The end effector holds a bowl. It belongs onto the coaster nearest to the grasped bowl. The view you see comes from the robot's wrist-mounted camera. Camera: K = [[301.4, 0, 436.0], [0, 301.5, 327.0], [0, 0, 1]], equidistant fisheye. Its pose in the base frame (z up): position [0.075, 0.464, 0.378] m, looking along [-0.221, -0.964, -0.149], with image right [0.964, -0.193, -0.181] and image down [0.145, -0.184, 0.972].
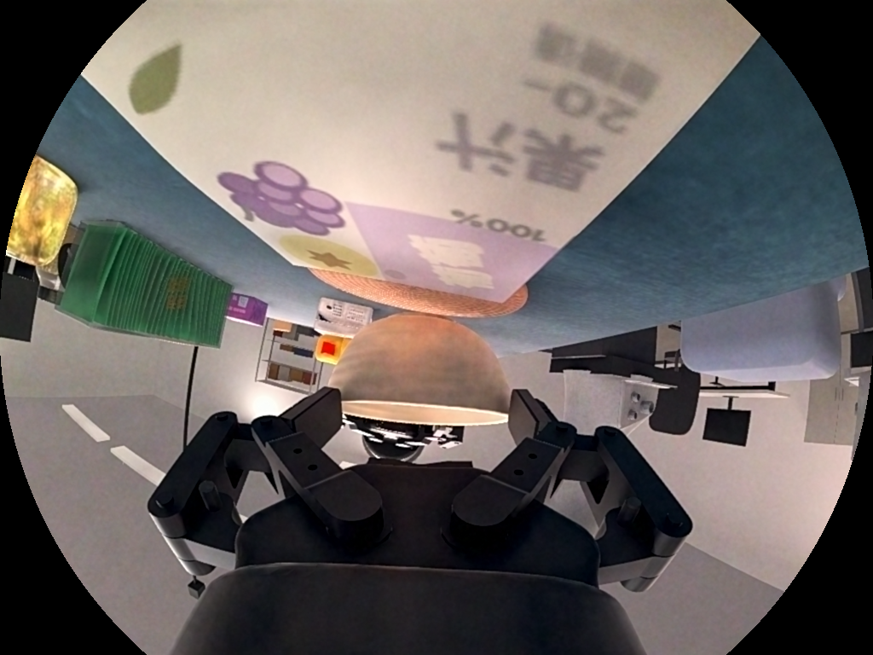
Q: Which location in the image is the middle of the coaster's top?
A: [410, 288]
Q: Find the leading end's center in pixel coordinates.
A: [422, 328]
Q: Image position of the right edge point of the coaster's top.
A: [517, 311]
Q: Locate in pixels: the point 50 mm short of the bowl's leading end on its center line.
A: [415, 404]
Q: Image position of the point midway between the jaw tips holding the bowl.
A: [424, 400]
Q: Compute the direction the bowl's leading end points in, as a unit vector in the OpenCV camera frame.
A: [0.07, -0.92, 0.39]
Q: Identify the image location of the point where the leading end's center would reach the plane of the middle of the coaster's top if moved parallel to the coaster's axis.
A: [429, 291]
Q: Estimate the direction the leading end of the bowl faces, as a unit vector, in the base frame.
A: [-0.16, -0.22, -0.96]
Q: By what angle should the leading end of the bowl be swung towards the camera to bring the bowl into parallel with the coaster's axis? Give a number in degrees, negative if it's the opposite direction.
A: +15
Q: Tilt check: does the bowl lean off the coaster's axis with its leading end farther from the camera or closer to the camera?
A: Farther
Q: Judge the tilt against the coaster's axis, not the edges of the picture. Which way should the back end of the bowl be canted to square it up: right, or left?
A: It should be canted left.
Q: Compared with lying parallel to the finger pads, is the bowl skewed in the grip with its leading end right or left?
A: Right
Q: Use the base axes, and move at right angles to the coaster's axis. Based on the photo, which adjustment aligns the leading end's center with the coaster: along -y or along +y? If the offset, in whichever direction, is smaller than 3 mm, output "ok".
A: ok
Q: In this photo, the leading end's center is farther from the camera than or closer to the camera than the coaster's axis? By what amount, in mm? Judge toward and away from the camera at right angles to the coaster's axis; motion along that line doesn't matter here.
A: Hard to tell from this view: probably between 11.0 mm closer and 1.0 mm farther. A closer look or another angle would help.
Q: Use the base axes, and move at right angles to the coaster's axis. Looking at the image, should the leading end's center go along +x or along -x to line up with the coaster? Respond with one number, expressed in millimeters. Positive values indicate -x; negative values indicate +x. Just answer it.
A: +13.2
